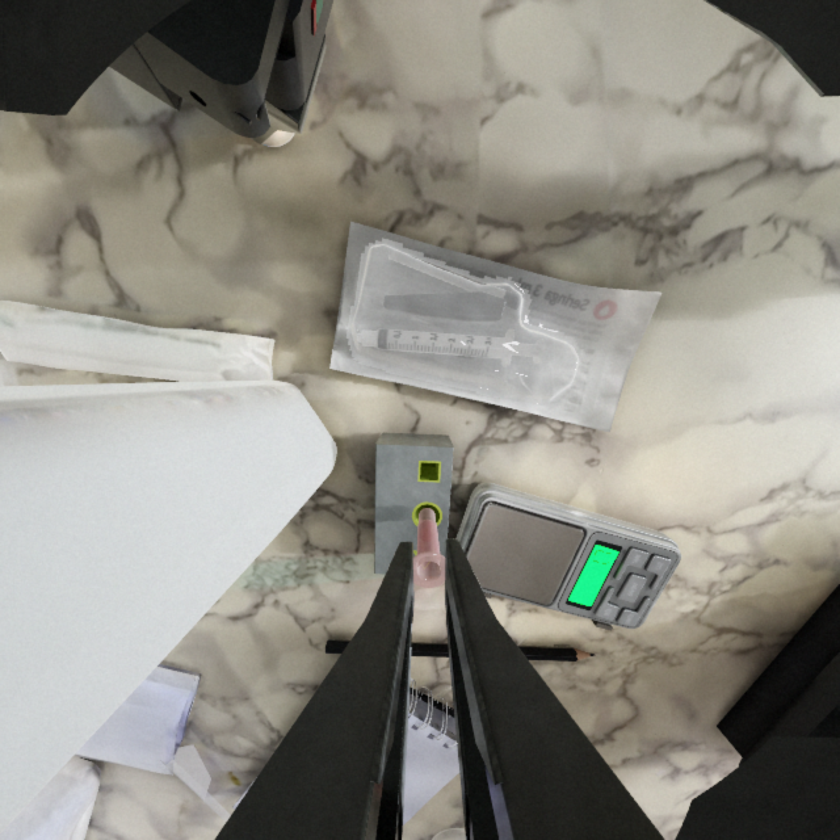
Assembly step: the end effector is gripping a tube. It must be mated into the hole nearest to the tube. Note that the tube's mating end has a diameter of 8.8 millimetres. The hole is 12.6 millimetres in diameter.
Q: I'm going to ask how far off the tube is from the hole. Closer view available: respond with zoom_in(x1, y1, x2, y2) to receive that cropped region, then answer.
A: zoom_in(350, 460, 490, 600)
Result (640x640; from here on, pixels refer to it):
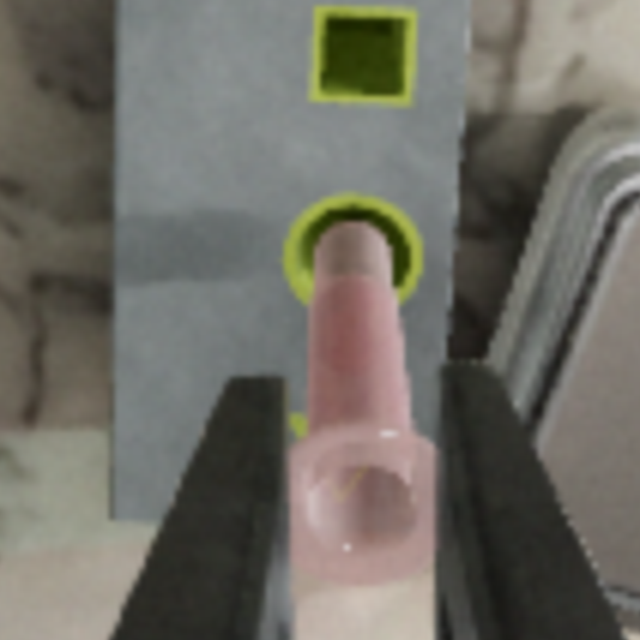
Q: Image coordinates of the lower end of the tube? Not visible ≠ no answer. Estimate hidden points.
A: [351, 254]
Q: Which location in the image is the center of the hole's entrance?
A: [353, 258]
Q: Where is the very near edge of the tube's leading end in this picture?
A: [350, 221]
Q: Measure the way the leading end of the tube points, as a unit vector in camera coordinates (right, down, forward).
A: [0.00, -0.25, 0.97]
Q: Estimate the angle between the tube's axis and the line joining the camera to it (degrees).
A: 35.3 degrees
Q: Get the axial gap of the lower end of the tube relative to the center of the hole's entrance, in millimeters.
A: 4.6 mm
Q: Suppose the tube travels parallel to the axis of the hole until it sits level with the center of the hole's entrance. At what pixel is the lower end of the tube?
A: [350, 230]
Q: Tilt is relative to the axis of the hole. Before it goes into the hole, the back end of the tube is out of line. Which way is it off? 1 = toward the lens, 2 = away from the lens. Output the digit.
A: 2
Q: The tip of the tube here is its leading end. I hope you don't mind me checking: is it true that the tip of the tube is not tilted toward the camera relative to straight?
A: No
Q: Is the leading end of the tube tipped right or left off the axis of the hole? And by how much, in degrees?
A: Left, 0.1 degrees
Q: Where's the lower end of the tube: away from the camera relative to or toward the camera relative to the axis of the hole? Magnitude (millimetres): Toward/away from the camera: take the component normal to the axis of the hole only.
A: Toward, 3.3 mm
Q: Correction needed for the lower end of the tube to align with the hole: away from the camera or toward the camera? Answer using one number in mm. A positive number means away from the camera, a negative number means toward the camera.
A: 3.3
